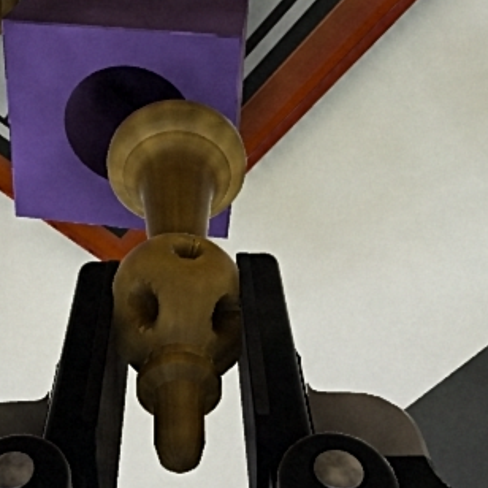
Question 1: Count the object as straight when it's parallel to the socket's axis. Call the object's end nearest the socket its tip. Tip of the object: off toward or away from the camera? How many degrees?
Toward, 2°
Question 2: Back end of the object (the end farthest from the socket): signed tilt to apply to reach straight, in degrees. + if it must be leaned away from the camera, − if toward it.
-2°
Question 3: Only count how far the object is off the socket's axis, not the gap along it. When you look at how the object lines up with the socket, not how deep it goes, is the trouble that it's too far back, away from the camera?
No
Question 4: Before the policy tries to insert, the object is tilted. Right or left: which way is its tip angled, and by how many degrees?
Left, 9 degrees
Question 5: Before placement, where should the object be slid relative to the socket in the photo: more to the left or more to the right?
It should be slid more to the left.
